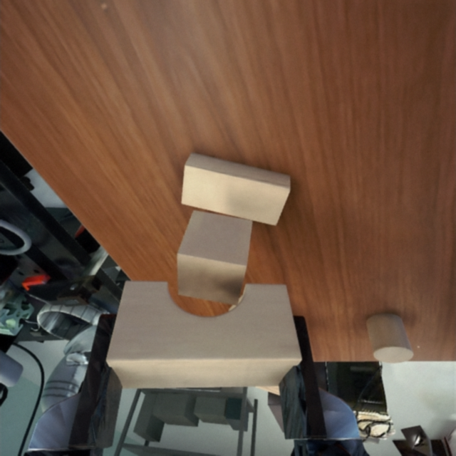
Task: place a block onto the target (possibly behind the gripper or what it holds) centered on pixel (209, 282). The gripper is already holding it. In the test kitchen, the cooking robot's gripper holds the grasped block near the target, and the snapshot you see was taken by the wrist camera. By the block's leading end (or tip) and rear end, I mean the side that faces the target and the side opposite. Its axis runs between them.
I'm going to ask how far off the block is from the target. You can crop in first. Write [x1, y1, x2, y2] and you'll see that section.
[80, 160, 350, 430]
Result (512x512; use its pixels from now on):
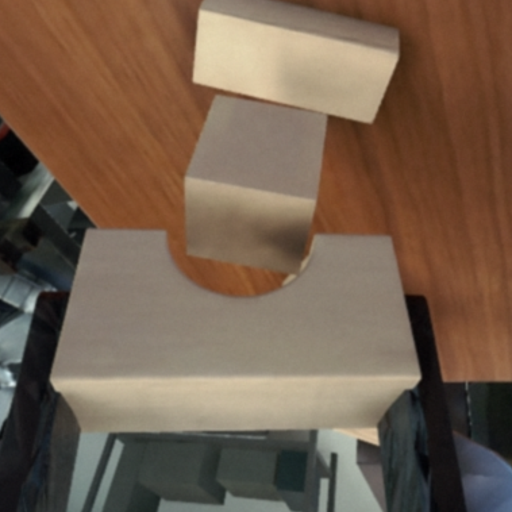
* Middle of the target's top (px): (245, 231)
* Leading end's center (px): (239, 266)
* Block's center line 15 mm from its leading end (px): (238, 334)
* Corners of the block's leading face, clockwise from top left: (85, 226), (392, 233), (361, 299), (104, 296)
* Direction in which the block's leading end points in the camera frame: [-0.04, -0.72, 0.69]
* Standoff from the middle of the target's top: 10 mm
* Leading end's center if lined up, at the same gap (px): (237, 266)
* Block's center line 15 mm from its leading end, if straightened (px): (224, 331)
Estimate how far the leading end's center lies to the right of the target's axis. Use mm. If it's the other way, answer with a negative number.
1
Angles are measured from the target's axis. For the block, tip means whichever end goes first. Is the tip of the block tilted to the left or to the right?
The tip is tilted to the left.
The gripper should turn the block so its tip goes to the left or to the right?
So the tip goes to the right.
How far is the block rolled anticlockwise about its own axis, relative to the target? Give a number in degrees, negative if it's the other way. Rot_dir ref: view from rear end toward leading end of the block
-0.1
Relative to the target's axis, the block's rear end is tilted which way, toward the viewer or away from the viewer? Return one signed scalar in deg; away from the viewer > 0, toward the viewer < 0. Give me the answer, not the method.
1.9
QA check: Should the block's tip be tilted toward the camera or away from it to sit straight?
The tip should be tilted 1.9° away from the camera.
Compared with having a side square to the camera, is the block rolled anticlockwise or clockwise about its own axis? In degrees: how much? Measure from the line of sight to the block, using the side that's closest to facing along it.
2.4 degrees clockwise
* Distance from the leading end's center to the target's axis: 1 mm
